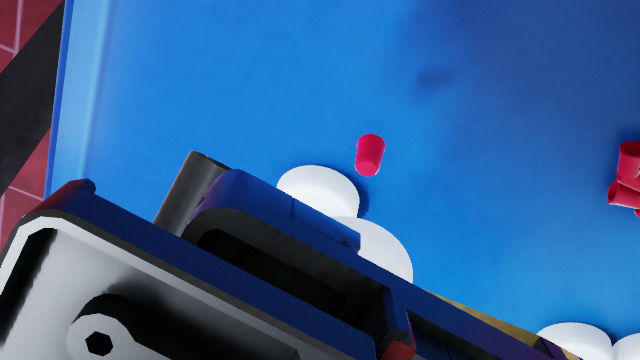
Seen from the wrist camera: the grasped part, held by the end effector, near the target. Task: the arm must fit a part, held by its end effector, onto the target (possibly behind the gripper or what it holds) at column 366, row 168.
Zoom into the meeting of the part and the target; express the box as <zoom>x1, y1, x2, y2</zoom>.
<zoom>190, 110, 430, 350</zoom>
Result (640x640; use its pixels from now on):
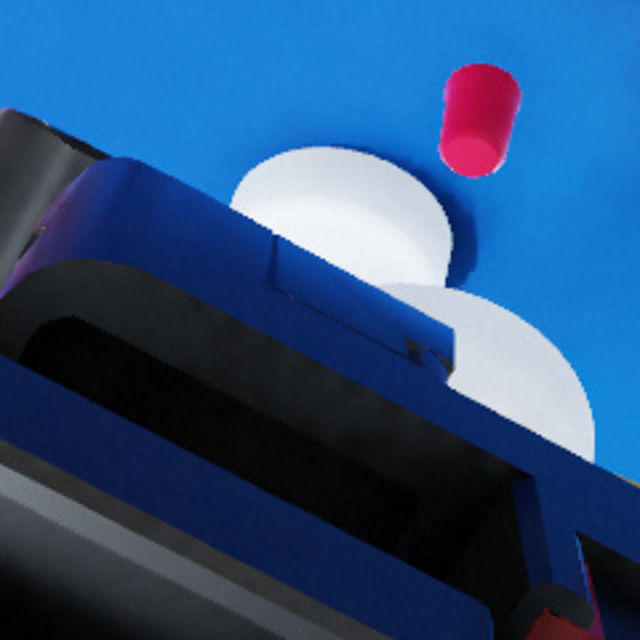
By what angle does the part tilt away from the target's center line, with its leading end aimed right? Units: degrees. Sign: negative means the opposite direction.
-0.2
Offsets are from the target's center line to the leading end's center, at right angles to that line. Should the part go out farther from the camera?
Yes
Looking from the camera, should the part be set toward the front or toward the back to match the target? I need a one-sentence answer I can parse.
It should be set toward the back.
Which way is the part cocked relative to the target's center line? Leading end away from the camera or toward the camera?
Away
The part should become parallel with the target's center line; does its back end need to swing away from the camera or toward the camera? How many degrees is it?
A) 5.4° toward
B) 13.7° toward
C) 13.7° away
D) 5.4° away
C
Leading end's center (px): (415, 429)
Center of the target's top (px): (470, 157)
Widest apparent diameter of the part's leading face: 355 px
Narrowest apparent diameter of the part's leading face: 278 px
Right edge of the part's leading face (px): (591, 464)
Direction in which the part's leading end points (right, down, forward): [0.15, -0.51, 0.85]
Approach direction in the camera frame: [0.18, -0.69, 0.70]
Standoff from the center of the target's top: 38.7 mm
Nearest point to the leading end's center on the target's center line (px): (415, 444)
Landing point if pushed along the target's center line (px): (471, 141)
